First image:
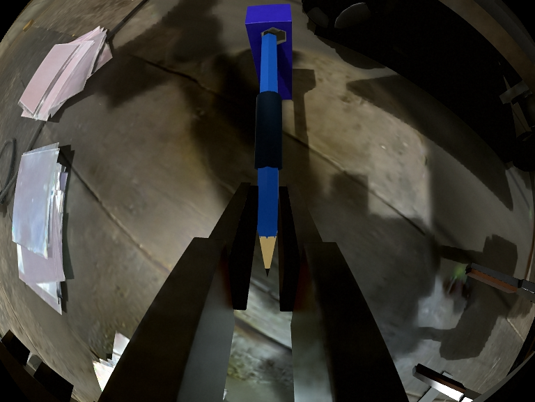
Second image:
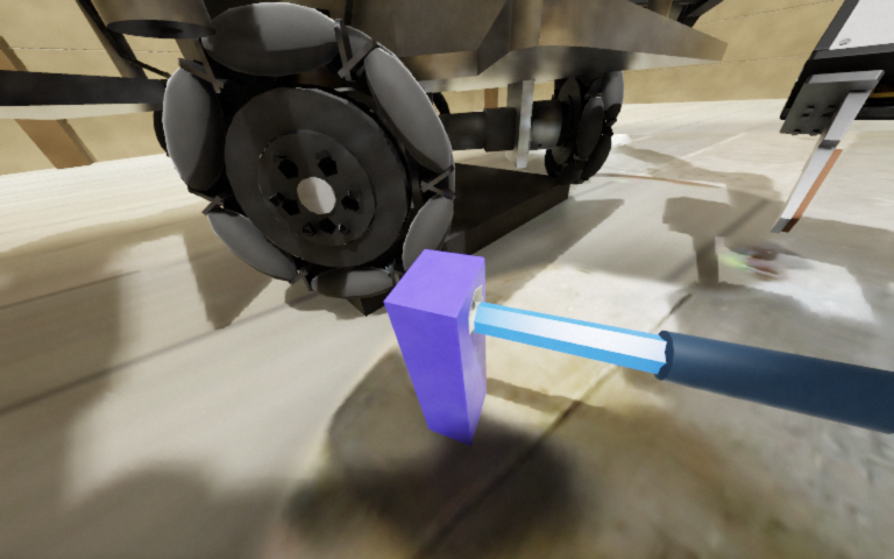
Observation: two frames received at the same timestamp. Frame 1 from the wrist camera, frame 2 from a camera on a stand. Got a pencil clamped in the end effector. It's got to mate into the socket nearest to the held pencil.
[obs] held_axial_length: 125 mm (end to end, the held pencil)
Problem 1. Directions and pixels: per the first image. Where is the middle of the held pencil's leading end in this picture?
(269, 38)

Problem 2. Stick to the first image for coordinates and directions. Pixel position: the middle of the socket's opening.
(273, 36)

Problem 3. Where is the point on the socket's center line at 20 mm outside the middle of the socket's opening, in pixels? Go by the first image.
(273, 59)

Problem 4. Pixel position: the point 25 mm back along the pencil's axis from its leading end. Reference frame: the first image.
(269, 68)

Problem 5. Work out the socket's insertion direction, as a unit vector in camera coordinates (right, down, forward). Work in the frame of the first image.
[0.02, -0.99, 0.12]

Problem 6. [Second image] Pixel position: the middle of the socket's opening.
(476, 308)

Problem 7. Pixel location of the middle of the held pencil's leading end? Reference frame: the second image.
(478, 316)

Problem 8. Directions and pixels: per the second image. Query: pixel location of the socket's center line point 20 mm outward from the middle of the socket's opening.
(545, 323)

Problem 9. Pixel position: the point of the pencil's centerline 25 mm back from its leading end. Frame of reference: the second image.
(569, 335)

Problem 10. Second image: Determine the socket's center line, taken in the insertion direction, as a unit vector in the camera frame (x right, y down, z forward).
[-0.92, -0.16, 0.34]

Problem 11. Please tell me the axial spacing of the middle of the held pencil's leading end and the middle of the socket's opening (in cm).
0.14 cm

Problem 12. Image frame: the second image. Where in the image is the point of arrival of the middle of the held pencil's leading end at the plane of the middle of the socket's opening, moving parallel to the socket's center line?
(473, 315)

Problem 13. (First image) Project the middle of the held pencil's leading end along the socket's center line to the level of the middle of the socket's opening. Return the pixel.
(269, 37)
